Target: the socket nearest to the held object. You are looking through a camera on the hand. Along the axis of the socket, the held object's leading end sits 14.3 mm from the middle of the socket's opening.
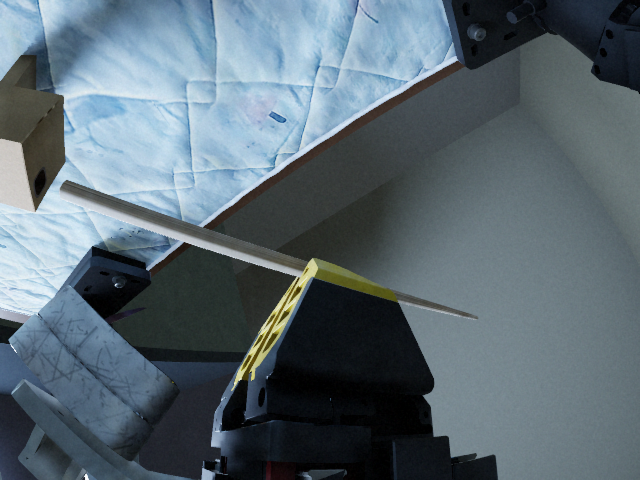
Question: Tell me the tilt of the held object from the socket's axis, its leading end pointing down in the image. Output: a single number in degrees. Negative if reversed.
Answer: -5
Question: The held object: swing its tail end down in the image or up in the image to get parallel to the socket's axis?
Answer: up
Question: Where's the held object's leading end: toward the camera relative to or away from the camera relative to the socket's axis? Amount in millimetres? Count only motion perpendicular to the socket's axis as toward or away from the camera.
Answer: 4 mm toward
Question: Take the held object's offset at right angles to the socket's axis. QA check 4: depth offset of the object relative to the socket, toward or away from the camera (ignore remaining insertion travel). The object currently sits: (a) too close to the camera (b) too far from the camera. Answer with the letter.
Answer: a
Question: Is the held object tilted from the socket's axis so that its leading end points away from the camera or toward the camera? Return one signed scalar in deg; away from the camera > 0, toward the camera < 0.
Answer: 3
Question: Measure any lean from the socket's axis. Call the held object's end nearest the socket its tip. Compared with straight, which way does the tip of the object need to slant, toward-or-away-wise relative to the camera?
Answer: Toward the camera
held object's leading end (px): [62, 188]
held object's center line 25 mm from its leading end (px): [111, 206]
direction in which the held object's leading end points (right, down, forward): [-0.88, -0.30, -0.37]
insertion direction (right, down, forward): [-0.88, -0.22, -0.43]
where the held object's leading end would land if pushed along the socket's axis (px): [36, 182]
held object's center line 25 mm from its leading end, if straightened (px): [113, 201]
